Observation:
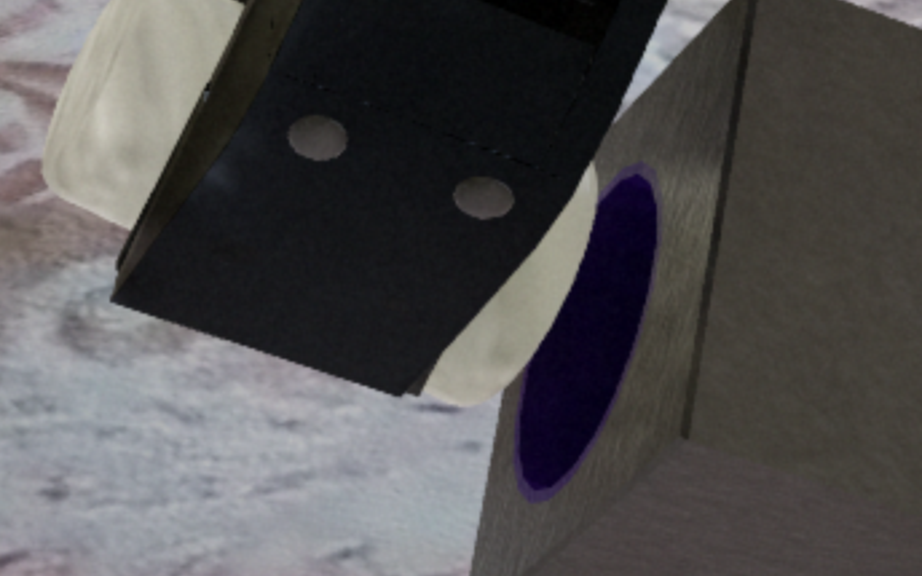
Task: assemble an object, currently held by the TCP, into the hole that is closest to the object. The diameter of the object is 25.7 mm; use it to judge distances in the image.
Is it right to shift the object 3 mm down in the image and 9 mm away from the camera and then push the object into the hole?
No. That move goes the wrong way. Swing the object's back end 6° down in the image and 2° away from the camera, pivoting on its leading end. Move the object 3 mm down in the image and 9 mm towards the camera. Then guide it straight in.
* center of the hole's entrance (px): x=586, y=332
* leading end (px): x=531, y=281
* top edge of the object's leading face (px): x=591, y=151
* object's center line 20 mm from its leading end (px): x=335, y=187
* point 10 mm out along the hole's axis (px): x=481, y=296
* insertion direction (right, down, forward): [0.91, 0.31, 0.28]
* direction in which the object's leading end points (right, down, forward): [0.86, 0.41, 0.31]
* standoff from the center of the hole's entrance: 4 mm
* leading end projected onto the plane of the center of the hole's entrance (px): x=570, y=294
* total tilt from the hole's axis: 7°
